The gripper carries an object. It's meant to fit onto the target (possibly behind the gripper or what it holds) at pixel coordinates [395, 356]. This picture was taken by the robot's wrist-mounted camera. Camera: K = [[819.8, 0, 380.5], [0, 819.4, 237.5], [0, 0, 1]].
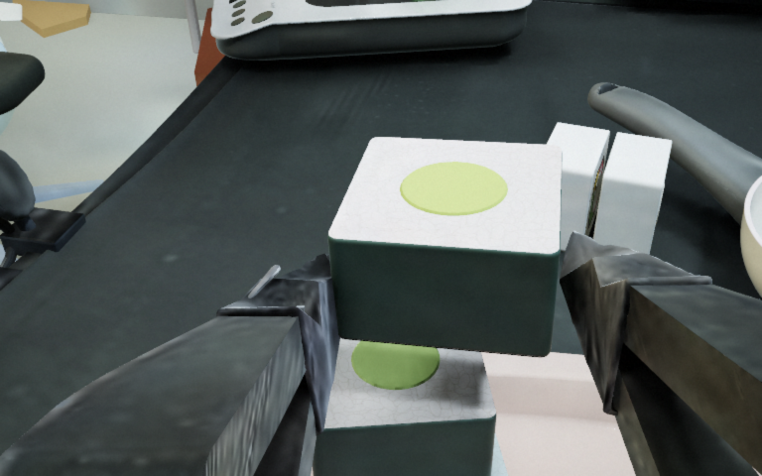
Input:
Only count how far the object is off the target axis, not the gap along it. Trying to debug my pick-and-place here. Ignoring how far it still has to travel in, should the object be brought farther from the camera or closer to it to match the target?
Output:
Farther
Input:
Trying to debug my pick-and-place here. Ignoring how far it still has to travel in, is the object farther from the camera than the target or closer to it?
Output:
Closer
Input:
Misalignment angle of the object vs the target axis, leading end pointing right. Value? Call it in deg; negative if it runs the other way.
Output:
1
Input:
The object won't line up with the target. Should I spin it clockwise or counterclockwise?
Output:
Spin it 15° counterclockwise.
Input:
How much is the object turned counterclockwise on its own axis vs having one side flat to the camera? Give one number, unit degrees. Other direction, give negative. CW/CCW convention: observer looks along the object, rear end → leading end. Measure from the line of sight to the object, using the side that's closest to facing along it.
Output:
-7
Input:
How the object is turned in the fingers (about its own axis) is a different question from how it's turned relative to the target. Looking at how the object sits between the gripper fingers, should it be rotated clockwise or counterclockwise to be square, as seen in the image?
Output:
Counterclockwise
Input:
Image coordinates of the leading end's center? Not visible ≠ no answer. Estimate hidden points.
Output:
(452, 285)
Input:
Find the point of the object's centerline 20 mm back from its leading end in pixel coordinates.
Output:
(453, 193)
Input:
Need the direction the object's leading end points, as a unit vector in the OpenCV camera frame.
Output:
[0.04, 0.84, 0.54]
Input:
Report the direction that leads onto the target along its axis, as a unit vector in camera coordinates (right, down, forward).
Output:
[0.02, 0.83, 0.56]
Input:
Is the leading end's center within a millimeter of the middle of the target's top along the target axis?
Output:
no
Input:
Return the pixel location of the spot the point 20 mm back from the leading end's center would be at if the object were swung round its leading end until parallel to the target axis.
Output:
(456, 194)
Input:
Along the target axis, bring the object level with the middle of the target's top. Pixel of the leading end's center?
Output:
(449, 377)
